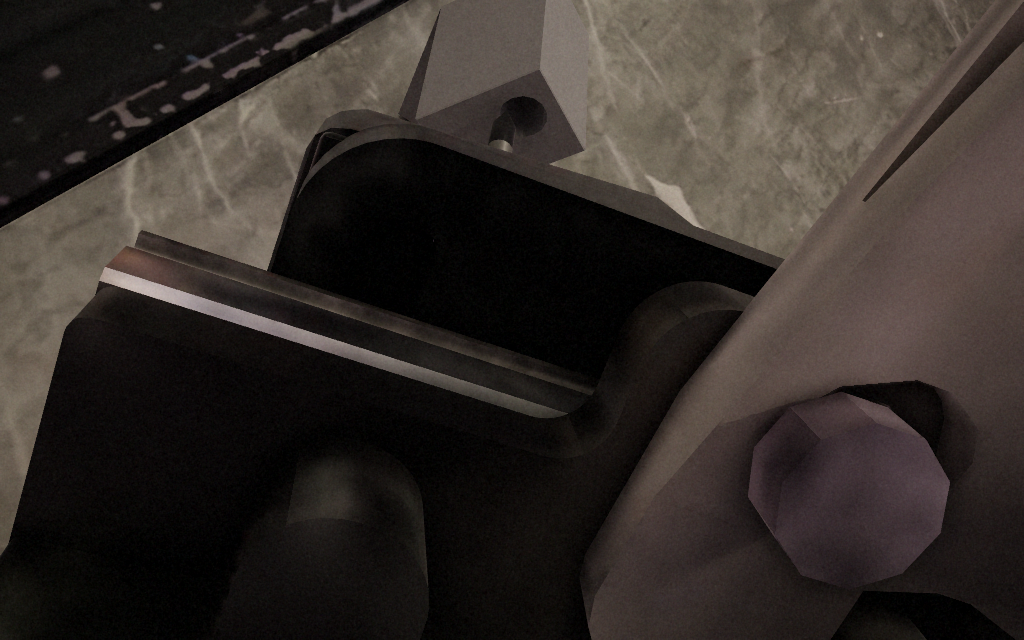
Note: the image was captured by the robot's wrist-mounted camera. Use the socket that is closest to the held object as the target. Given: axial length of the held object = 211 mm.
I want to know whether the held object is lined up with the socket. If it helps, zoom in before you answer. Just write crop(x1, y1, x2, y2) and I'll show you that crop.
crop(430, 10, 560, 140)
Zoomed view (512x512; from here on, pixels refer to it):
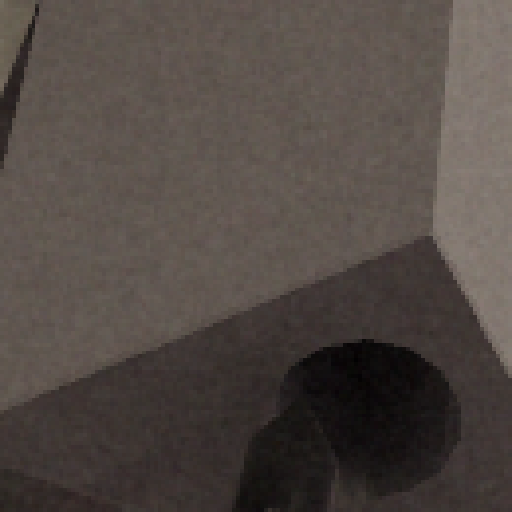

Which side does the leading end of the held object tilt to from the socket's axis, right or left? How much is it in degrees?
right, 1 degree

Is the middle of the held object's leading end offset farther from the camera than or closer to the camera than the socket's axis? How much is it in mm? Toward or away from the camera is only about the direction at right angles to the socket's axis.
closer, 3 mm

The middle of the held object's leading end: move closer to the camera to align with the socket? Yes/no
no

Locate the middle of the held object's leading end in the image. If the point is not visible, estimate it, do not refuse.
(299, 403)

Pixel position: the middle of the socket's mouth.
(365, 420)

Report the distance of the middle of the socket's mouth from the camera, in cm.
26.1 cm

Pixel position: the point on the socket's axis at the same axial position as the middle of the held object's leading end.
(362, 450)

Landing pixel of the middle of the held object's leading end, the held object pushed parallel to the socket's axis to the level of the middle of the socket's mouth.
(303, 374)

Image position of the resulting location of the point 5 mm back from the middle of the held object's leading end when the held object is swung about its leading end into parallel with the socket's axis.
(293, 450)
